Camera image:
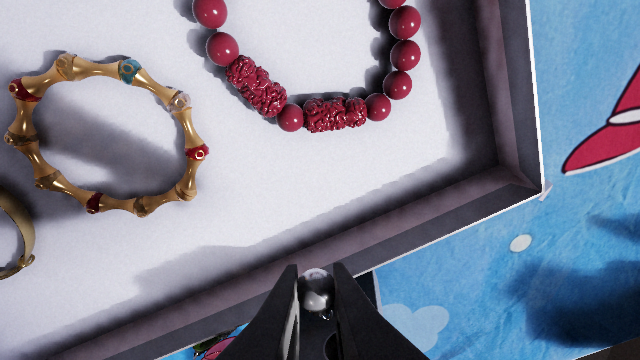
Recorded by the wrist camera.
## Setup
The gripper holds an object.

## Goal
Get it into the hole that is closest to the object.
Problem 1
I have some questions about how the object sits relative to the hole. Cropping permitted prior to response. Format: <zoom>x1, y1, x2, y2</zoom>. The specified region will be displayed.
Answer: <zoom>240, 210, 390, 360</zoom>
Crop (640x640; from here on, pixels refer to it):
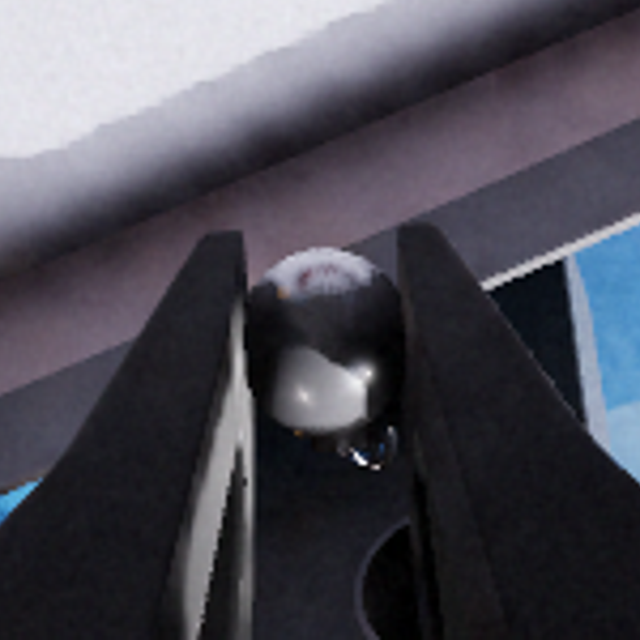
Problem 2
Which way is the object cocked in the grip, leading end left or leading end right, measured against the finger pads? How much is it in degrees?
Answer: right, 14°
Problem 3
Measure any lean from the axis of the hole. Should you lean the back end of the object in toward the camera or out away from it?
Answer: away
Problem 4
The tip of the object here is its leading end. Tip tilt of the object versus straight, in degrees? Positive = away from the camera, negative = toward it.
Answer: +4°
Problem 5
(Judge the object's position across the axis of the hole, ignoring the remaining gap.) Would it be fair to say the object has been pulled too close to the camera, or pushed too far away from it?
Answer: pulled
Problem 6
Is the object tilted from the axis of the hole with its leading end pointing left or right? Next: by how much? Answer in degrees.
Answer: left, 1°
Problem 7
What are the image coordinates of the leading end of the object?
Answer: [376, 467]
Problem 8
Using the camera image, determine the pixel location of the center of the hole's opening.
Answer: [432, 582]
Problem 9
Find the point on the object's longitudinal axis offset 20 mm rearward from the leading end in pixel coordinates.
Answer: [310, 307]
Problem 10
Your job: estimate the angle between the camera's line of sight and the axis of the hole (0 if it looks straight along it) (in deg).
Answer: 37°
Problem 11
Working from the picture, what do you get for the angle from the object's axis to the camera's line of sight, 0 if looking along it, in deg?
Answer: 37°
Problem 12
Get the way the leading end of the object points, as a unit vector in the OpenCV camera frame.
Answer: [0.26, 0.82, 0.51]
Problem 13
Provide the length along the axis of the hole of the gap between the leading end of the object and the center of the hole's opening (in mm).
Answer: 28.8 mm
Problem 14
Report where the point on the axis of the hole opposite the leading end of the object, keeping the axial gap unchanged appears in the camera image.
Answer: [347, 383]
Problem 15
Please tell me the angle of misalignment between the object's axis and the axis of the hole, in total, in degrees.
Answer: 4°
